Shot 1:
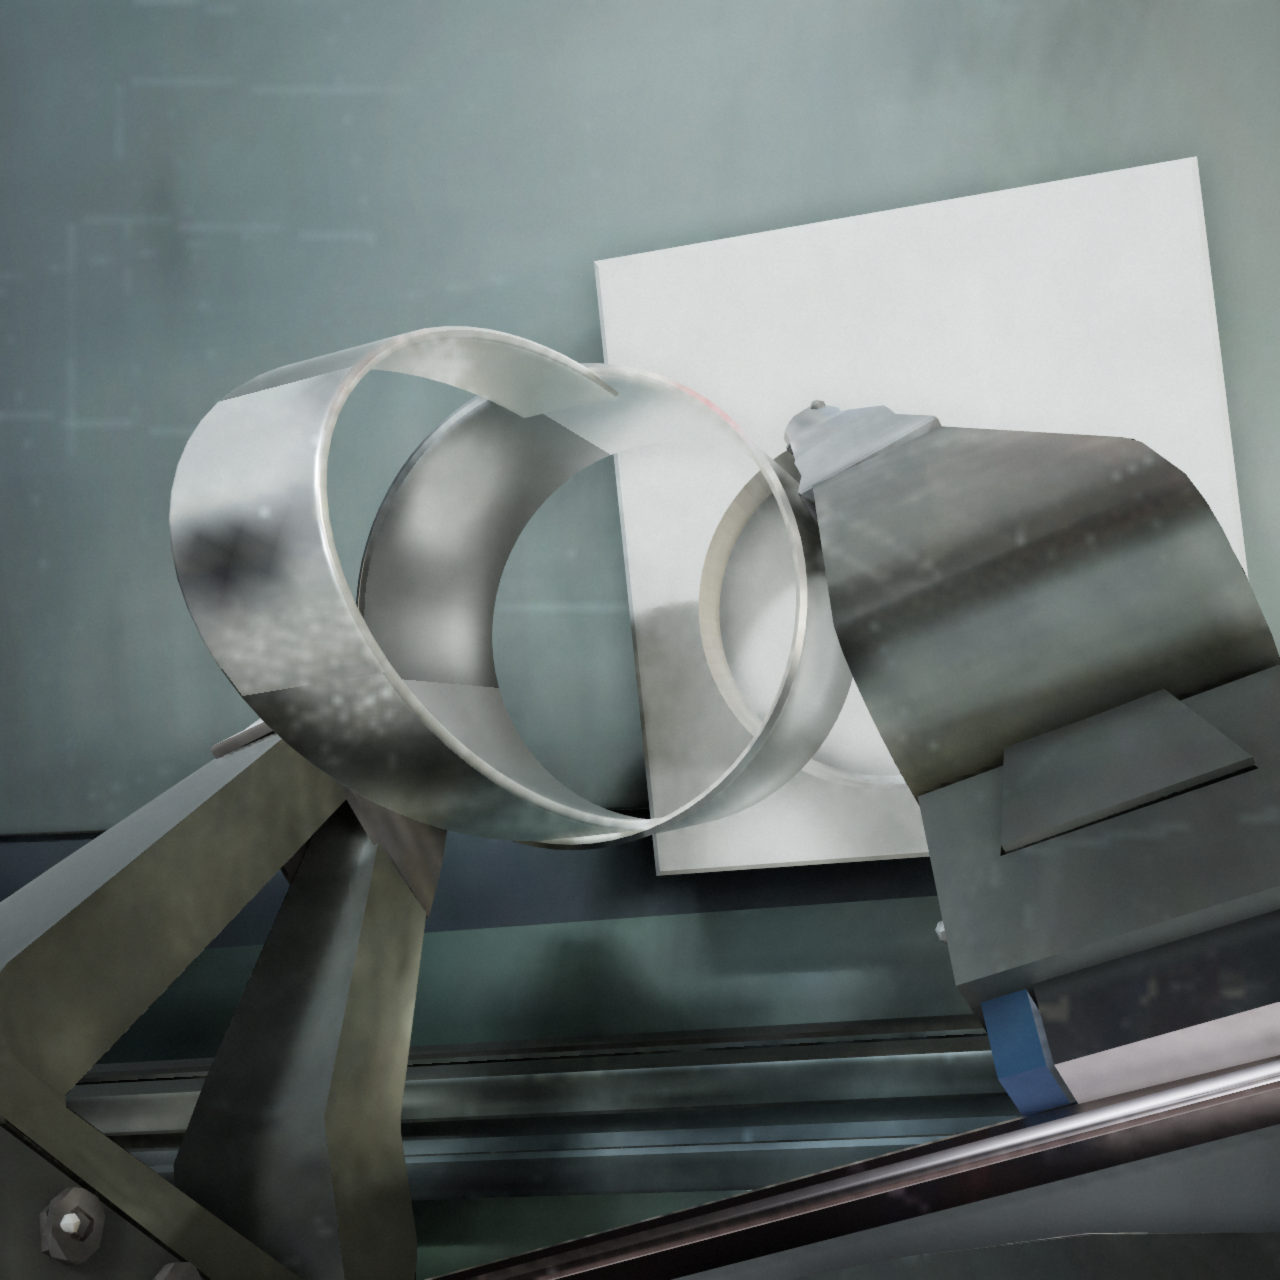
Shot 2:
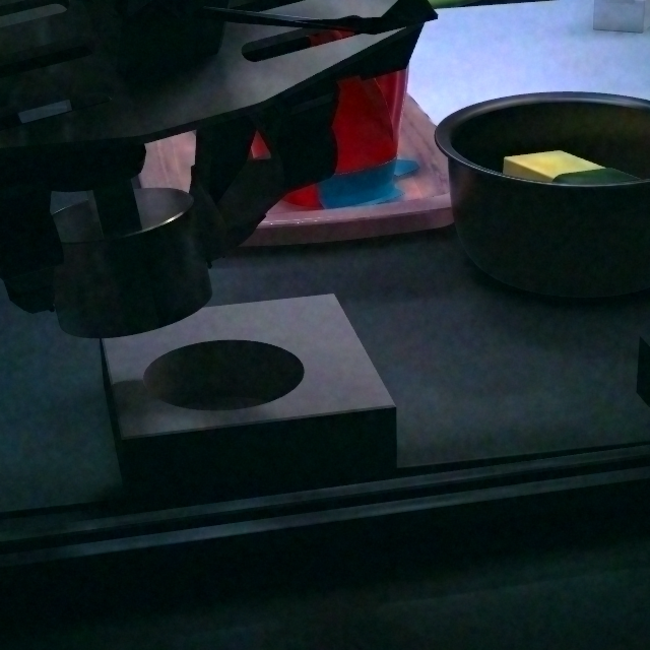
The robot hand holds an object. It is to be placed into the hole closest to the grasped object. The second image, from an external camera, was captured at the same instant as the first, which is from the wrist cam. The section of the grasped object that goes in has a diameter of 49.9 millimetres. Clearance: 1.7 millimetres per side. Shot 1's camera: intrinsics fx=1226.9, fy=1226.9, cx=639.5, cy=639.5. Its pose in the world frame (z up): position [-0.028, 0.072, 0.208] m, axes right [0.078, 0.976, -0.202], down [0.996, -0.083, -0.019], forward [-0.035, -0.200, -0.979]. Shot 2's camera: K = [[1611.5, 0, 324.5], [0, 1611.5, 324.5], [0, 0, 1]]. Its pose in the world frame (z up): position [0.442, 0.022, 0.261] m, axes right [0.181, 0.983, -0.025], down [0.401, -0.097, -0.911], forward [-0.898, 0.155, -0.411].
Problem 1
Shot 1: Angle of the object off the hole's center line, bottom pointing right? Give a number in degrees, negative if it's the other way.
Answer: 8
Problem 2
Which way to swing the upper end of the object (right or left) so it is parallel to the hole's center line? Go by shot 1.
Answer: right
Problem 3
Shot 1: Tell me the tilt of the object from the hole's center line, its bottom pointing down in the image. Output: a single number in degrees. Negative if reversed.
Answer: 3
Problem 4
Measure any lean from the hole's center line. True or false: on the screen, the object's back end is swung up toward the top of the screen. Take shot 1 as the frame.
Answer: True
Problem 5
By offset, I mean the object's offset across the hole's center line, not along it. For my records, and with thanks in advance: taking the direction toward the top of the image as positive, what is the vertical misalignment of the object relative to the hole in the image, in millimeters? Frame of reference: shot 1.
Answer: -4 mm
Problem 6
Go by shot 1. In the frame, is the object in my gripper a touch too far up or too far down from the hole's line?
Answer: down
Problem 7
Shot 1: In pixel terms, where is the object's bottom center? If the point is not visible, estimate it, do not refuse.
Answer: (663, 628)
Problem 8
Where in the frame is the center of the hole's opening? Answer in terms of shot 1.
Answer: (880, 605)
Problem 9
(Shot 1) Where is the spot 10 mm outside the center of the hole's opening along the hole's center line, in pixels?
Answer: (879, 601)
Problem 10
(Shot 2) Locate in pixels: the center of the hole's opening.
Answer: (223, 373)
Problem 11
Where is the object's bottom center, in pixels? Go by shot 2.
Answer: (136, 306)
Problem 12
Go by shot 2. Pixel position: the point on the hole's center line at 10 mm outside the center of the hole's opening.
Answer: (222, 346)
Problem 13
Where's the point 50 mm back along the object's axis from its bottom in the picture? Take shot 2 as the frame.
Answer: (101, 158)
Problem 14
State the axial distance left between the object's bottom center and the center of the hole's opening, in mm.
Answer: 28 mm
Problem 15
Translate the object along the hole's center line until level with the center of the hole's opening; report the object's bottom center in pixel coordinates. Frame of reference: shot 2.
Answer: (142, 384)
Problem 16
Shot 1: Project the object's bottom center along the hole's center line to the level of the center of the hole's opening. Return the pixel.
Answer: (697, 634)
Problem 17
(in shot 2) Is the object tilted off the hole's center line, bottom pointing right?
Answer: yes
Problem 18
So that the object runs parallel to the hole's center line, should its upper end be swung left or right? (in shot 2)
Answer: right
